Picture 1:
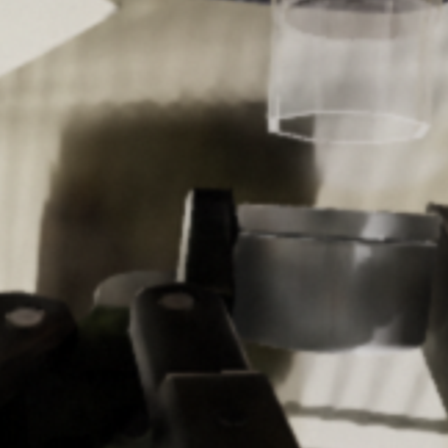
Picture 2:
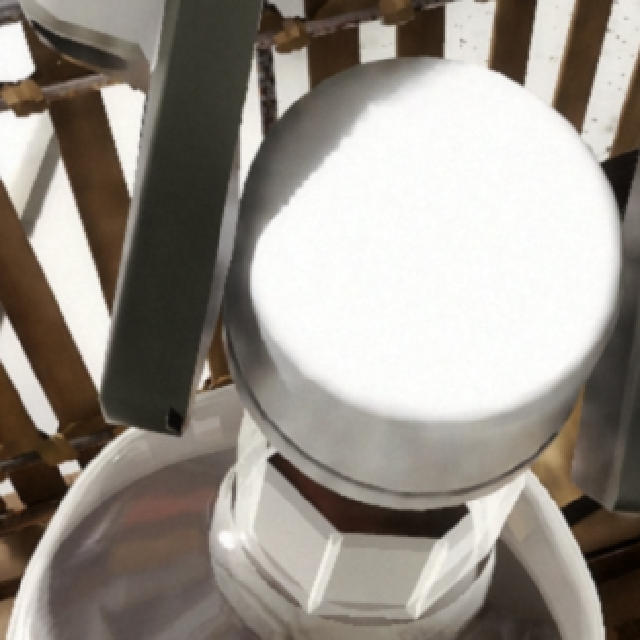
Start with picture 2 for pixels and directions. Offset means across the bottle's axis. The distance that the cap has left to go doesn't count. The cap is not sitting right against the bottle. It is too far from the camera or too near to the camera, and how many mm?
Too far from the camera, by 2.2 mm.
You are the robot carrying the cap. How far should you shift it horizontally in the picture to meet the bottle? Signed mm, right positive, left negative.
+1.5 mm
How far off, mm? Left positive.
1.5 mm
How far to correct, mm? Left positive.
-1.5 mm
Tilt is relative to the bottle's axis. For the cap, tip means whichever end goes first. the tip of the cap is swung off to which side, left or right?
left
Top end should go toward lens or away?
away
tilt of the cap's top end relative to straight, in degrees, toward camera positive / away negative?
+7°
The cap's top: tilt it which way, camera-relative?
Away from the camera.
